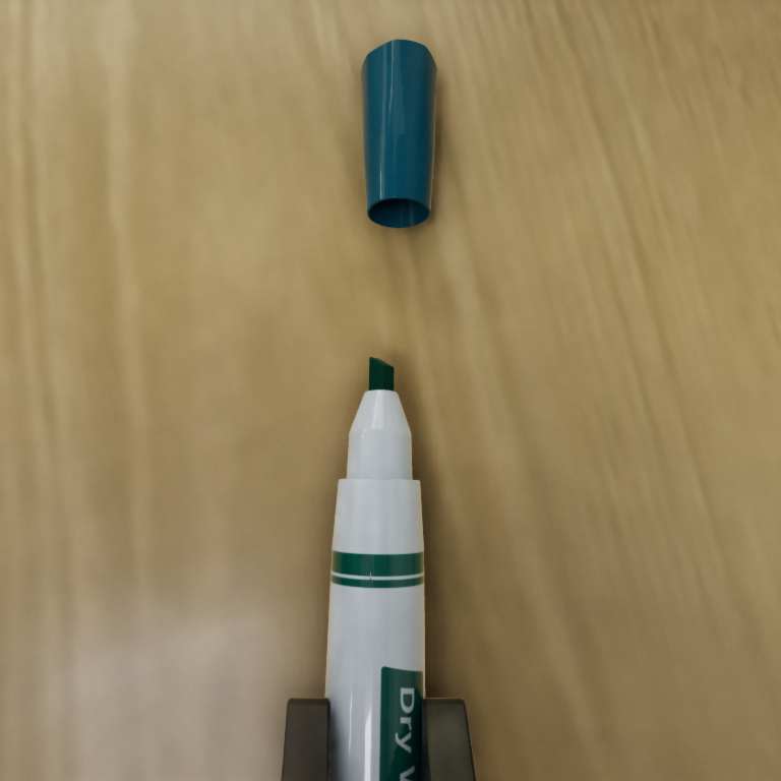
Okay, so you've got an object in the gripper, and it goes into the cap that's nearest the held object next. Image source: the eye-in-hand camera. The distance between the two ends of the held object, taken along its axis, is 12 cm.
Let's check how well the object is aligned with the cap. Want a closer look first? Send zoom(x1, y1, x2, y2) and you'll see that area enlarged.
zoom(140, 130, 600, 590)
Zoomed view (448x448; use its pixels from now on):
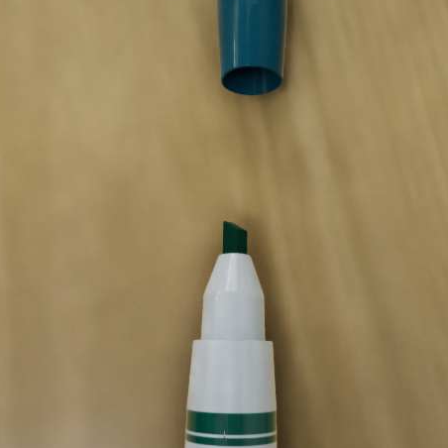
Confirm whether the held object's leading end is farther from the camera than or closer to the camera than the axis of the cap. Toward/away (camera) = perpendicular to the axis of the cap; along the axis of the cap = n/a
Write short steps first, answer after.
Leading end at (232,220), cap at (251,81)
Gap along the axis ≈ 32.7 mm
Pushed straight in, it lands at (233,73)
Its miss has a component of 7.9 px closer to the camera
Scale that way ≈ 2.24 px/mm
Offset = 7.9 / 2.24 = 3.5 mm
So: closer
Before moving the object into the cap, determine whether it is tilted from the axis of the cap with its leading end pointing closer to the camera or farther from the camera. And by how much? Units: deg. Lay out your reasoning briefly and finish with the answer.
If it were straight, the object would be seen about 77° from end-on
It's seen about 76° from end-on
Its tail end leans 77 - 76 = 1° closer to the camera, so its leading end points farther from the camera
So: 1° farther
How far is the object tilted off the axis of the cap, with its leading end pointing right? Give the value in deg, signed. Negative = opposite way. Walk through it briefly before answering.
Leading end at (232,220)
30 mm back along its center line: (229,369)
If it were straight, that would be at (231,369)
The difference has a component of 1.9 px left
At about 5.1 px/mm, that's 1.9 / 5.1 = 0.4 mm
Its tail end leans asin(0.4 / 30) = 1° that way, so its leading end points right
So: 1
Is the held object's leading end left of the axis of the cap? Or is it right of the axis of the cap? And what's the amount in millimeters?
4.0 mm left
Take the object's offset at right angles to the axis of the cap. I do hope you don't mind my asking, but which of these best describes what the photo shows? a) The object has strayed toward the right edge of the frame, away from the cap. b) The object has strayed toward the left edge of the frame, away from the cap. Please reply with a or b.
b
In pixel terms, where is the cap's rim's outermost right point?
(280,81)
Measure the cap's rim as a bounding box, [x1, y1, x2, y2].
[222, 66, 280, 94]
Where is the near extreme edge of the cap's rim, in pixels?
(252,66)
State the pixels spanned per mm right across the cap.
4.5
